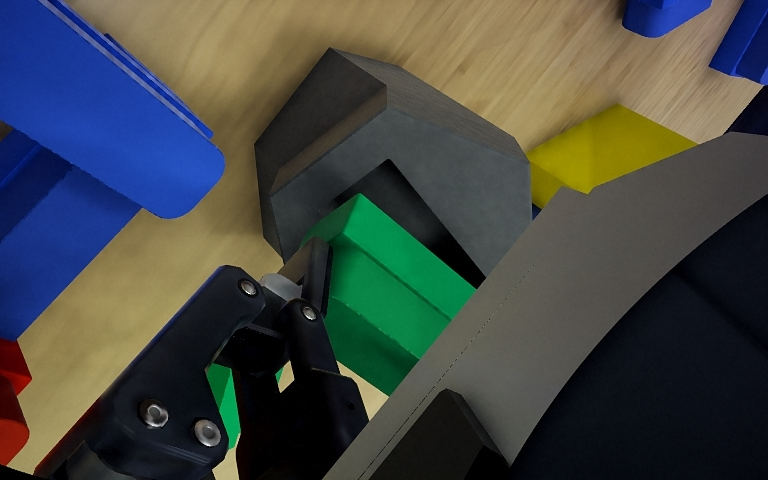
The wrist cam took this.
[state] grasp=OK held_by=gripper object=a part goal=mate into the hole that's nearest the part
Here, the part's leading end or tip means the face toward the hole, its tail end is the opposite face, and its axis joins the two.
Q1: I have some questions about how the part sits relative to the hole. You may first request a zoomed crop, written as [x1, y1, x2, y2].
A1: [200, 140, 510, 450]
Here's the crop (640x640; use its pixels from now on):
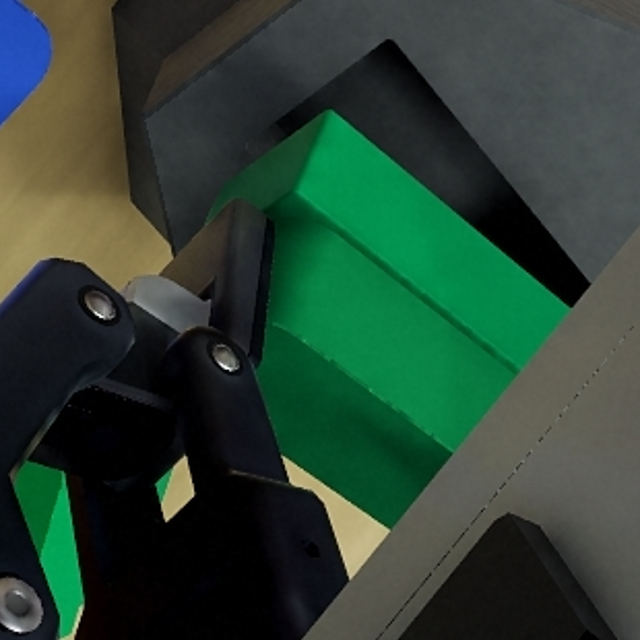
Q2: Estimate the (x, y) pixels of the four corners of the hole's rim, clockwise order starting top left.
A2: (242, 145), (390, 36), (600, 295), (458, 386)
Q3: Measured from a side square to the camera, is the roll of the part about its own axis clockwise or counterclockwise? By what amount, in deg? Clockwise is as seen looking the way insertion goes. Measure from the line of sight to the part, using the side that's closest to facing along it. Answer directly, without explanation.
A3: Clockwise, 30.1°
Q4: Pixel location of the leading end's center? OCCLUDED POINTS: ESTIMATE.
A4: (408, 256)
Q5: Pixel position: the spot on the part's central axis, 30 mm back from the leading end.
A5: (363, 393)
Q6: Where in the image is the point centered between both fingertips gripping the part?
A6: (368, 351)
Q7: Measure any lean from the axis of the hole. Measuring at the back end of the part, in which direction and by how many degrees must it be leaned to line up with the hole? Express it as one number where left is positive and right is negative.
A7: -16.1°
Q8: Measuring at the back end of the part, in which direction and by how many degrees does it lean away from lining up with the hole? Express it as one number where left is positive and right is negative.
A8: +16.1°
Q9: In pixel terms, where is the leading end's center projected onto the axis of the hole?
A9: (429, 257)
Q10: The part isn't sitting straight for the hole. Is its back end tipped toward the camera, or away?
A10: Away
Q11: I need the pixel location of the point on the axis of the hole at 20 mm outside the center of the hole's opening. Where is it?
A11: (430, 275)
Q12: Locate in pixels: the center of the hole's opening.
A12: (426, 222)
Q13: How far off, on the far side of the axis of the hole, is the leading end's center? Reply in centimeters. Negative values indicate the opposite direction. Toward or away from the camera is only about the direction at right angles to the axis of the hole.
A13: 0.0
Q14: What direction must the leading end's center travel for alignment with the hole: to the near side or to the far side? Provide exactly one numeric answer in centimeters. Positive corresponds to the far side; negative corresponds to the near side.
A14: 0.0
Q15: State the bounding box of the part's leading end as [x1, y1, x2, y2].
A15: [220, 106, 594, 381]
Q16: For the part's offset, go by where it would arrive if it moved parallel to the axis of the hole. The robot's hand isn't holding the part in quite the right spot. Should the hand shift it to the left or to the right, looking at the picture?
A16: It should shift it to the right.
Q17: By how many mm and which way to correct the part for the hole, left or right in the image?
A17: 4 mm right
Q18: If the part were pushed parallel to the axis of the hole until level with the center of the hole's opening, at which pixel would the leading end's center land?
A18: (406, 222)
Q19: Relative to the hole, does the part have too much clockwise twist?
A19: No.
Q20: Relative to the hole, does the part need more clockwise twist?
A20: Yes.
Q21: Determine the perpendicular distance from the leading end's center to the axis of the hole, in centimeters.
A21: 0.4 cm
